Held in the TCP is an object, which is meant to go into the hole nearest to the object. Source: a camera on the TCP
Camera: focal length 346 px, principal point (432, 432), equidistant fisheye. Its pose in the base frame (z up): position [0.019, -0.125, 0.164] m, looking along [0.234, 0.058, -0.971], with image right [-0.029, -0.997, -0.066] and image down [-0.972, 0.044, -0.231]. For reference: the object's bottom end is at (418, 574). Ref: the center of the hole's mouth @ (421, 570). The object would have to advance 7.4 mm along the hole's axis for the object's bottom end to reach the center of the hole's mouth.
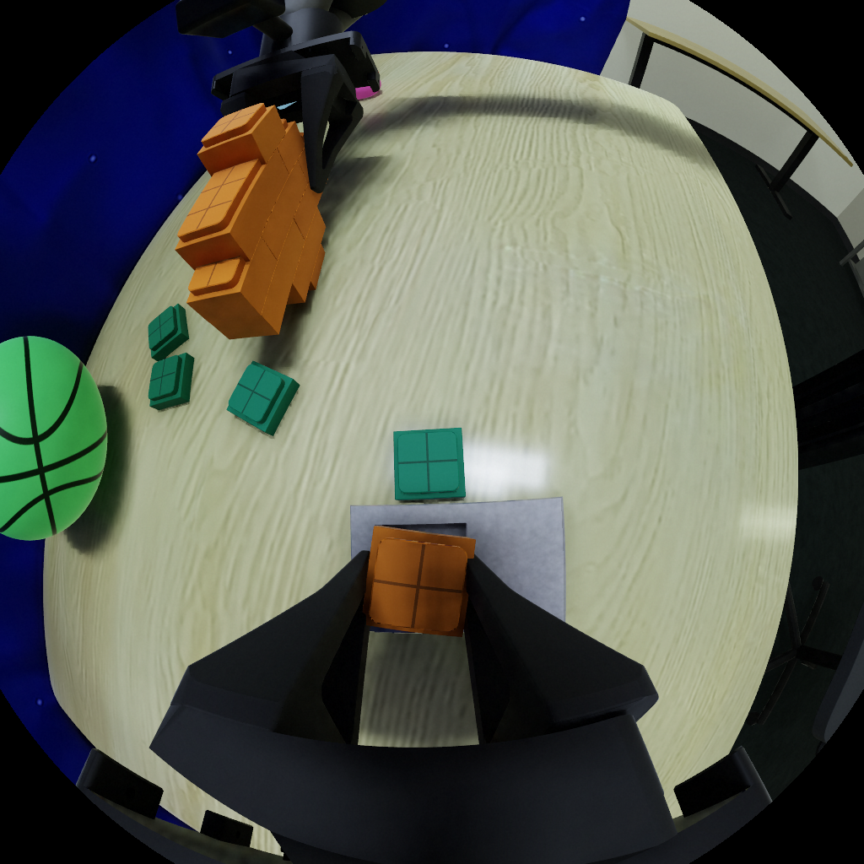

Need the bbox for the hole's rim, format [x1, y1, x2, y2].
[374, 522, 469, 613]

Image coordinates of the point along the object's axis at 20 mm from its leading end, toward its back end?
(418, 584)

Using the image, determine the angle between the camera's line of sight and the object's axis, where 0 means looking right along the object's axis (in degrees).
9 degrees

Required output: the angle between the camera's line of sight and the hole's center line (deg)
11 degrees

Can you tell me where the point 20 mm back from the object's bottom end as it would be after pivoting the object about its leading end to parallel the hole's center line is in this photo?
(411, 586)

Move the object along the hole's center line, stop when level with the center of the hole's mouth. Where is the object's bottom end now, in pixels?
(420, 571)

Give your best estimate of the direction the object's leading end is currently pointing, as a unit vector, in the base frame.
[-0.03, 0.11, -0.99]

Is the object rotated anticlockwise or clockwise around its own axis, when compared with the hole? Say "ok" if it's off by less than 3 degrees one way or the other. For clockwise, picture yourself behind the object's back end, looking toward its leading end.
Clockwise

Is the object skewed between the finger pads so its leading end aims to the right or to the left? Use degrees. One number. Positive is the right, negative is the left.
0

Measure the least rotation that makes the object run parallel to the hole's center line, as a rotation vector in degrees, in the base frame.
[-6, -1, 0]

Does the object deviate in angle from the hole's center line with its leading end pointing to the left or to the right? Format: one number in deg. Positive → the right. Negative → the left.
-6

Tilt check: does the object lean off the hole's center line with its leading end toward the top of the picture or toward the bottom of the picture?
Down

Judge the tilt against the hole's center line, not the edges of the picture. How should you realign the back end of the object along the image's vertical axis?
Tilt it down

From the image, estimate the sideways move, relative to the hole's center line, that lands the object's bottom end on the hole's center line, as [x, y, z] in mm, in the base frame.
[0.5, -0.4, 0.0]
